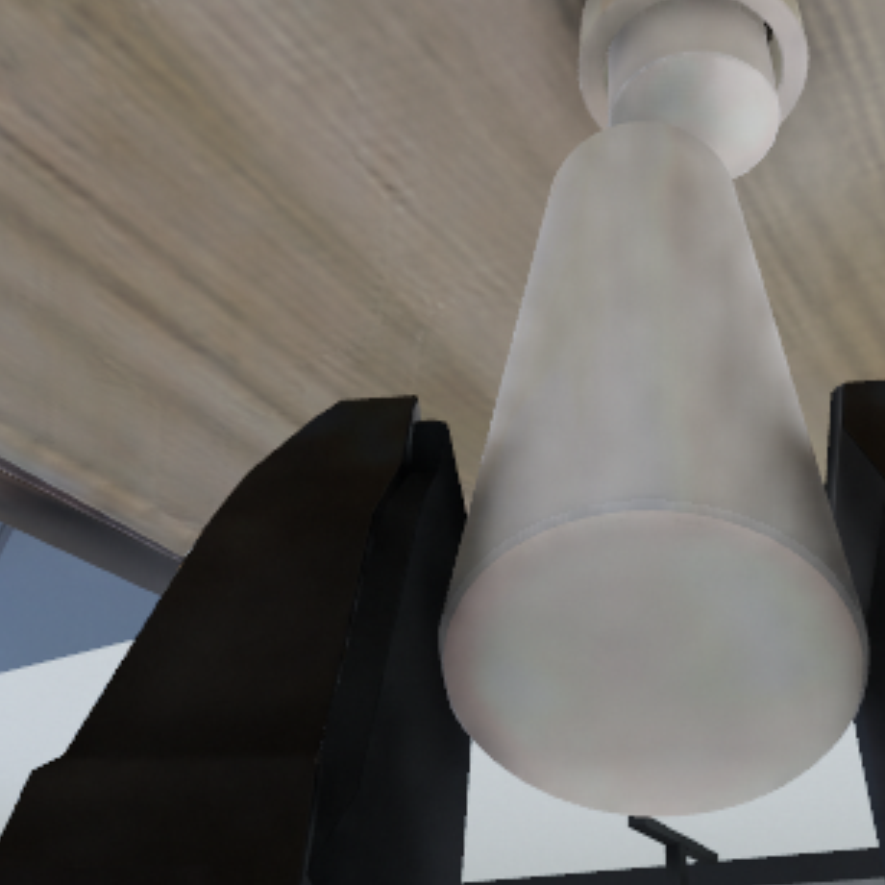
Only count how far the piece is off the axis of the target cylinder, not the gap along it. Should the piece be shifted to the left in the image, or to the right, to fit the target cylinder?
It should be shifted to the right.

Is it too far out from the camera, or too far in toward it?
Too far out from the camera, 2.4 mm.

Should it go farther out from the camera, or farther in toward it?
Farther in toward the camera, 2.4 mm.

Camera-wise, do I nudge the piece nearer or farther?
nearer

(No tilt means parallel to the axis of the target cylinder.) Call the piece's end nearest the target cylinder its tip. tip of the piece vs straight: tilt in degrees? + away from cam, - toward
+22°

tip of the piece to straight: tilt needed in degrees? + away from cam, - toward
-22°

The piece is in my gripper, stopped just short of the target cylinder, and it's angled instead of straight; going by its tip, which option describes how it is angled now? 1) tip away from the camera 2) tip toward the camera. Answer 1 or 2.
1
